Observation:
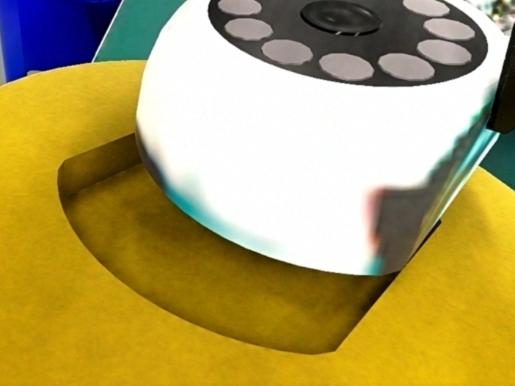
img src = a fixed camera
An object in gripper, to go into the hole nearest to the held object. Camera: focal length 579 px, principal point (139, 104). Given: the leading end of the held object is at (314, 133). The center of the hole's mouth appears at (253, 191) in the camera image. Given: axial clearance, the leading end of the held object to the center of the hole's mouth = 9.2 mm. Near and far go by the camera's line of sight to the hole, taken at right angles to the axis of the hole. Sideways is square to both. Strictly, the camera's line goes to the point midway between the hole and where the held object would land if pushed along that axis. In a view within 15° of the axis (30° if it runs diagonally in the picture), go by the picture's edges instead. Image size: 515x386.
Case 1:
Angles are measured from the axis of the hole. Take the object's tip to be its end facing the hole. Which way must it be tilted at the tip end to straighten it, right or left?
left
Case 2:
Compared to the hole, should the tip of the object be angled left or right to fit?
Left.
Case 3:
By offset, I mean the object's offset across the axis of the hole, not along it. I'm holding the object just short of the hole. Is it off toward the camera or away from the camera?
It's off away from the camera.
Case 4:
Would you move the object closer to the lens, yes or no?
Yes
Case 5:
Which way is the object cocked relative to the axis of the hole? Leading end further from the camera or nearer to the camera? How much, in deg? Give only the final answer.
10° further
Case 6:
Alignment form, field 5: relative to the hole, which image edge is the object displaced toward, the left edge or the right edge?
Right edge
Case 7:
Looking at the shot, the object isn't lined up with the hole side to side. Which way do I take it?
Left
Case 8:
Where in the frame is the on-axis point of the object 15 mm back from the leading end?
(327, 76)
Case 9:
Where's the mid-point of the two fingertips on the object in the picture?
(333, 61)
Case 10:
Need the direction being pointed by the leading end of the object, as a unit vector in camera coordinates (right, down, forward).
[-0.01, 0.83, 0.56]
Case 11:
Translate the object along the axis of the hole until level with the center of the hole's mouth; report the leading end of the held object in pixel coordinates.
(303, 167)
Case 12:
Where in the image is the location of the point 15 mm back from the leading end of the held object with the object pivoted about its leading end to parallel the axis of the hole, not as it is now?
(334, 73)
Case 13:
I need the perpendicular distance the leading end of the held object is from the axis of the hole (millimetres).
19
